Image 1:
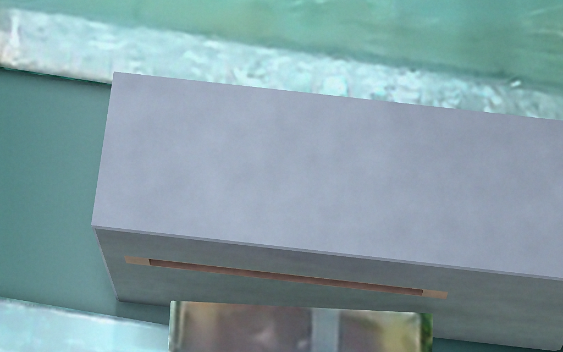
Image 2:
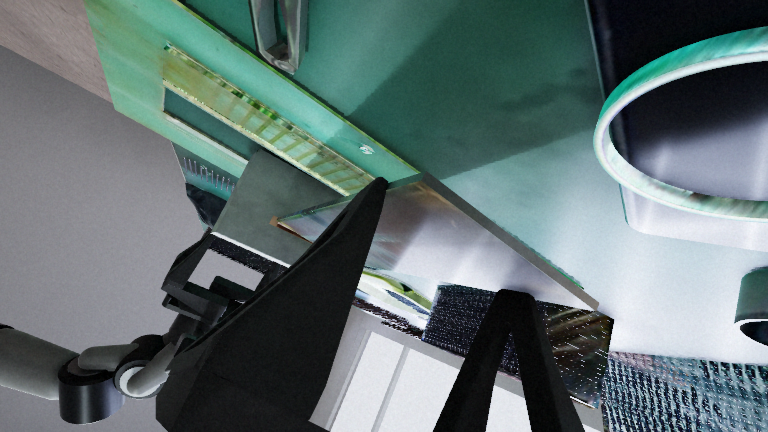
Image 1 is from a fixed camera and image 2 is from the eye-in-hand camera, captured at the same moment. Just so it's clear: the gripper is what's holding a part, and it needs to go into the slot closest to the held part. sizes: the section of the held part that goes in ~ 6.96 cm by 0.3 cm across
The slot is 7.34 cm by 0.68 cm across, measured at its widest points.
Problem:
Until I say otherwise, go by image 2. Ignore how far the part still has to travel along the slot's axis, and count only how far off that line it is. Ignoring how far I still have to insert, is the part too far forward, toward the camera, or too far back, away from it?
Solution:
It's too far forward.
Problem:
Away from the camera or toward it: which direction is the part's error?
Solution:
Toward the camera.
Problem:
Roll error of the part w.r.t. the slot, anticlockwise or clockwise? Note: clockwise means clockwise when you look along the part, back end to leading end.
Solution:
clockwise
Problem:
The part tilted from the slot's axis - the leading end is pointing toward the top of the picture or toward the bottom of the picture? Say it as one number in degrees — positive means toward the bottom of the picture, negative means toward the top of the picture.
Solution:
-1
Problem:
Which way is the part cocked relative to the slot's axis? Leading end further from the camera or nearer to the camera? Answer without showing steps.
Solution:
further
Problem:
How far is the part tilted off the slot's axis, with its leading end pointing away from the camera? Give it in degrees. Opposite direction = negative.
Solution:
5
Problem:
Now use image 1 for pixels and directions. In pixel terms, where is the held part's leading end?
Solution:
[302, 306]
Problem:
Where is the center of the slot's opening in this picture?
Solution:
[285, 277]
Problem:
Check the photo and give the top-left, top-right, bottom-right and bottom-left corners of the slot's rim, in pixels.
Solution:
[148, 258], [423, 289], [421, 295], [150, 265]
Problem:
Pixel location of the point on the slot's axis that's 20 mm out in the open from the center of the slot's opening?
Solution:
[276, 350]
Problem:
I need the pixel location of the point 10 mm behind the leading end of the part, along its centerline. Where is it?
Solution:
[300, 342]
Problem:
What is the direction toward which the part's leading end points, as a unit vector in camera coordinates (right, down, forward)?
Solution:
[0.04, -0.94, 0.34]
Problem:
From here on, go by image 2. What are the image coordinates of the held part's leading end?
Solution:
[311, 240]
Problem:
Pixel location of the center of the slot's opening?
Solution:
[314, 240]
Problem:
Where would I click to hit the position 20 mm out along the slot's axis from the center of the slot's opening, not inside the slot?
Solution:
[321, 240]
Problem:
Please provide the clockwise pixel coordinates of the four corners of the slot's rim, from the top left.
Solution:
[279, 219], [349, 253], [346, 260], [276, 226]
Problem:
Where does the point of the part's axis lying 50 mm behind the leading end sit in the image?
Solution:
[325, 240]
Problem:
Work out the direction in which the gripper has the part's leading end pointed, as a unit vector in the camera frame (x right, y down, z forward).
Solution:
[-0.38, 0.05, 0.92]
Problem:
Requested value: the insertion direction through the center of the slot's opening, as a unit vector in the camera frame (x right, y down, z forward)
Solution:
[-0.47, 0.06, 0.88]
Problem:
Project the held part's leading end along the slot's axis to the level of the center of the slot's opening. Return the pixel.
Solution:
[308, 240]
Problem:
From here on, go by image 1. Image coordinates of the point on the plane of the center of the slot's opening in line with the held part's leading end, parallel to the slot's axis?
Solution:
[305, 277]
